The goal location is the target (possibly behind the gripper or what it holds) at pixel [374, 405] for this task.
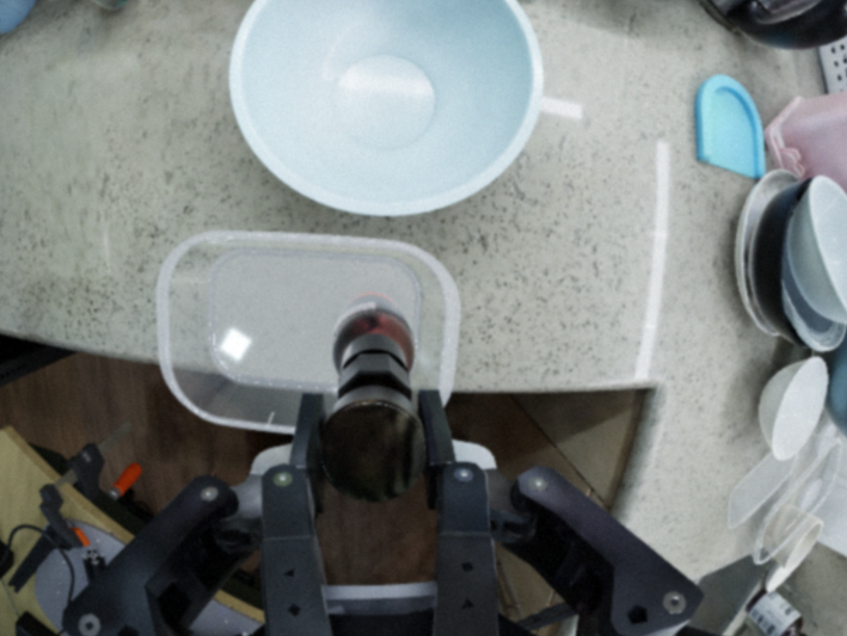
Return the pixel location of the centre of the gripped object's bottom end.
(373, 431)
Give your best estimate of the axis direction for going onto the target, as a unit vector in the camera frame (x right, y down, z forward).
[-0.09, -0.11, 0.99]
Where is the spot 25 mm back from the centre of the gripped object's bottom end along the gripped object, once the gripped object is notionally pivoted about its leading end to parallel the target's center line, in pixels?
(374, 468)
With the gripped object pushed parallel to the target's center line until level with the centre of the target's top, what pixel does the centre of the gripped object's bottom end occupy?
(373, 423)
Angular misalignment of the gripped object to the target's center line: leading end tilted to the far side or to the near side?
Far side
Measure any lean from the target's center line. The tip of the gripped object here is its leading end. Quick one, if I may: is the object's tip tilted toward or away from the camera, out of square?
Away
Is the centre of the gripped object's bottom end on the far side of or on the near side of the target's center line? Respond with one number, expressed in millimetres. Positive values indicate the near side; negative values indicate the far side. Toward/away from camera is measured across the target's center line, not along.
-7.6
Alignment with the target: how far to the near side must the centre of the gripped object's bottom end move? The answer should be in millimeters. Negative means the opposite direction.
7.6
